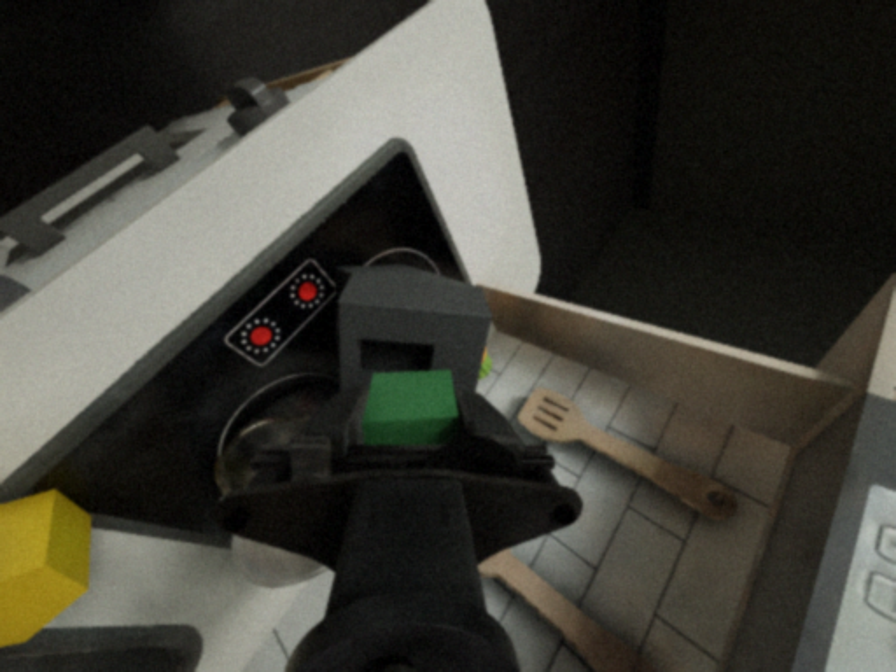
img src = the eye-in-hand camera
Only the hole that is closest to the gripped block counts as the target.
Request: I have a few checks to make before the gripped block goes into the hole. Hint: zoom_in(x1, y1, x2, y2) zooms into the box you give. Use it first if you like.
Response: zoom_in(330, 260, 550, 480)
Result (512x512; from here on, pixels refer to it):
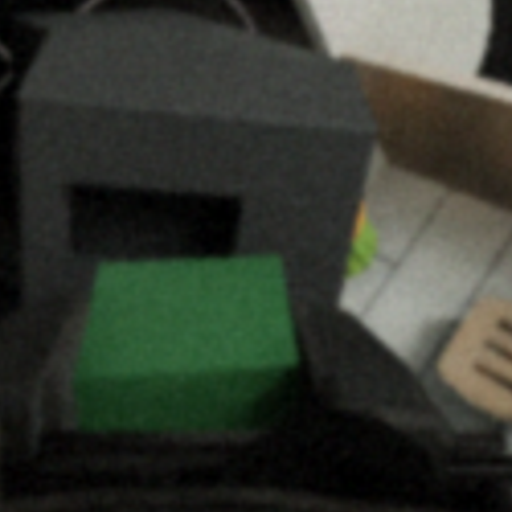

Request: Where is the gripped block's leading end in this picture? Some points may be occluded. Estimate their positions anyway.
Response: (193,312)

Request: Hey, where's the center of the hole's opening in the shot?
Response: (149,245)

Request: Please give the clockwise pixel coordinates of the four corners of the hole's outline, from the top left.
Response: (60,182), (243,197), (229,302), (59,290)

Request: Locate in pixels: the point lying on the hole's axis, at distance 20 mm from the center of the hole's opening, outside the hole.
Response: (142,297)

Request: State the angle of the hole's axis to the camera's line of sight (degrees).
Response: 34.6

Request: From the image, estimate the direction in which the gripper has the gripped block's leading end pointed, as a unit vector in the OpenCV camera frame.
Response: [-0.08, -0.41, 0.91]

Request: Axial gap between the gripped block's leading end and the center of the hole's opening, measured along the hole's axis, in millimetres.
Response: 25.3 mm

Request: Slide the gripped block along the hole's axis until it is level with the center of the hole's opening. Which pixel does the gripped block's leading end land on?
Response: (195,245)

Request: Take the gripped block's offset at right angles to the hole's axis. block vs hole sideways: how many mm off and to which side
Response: 11.0 mm, right

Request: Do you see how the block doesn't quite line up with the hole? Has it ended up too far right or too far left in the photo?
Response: It's ended up too far right.

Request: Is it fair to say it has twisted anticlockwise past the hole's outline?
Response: Yes

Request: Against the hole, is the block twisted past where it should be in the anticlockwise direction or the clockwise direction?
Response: anticlockwise

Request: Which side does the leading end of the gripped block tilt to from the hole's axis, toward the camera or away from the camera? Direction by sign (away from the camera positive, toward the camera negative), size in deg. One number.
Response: +5.5

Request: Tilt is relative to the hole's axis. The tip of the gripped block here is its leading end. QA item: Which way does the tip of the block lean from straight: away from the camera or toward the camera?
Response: The tip leans 5.5° away from the camera.

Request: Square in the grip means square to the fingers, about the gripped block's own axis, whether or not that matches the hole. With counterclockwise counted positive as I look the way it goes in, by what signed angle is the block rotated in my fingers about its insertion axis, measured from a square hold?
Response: 4.7°
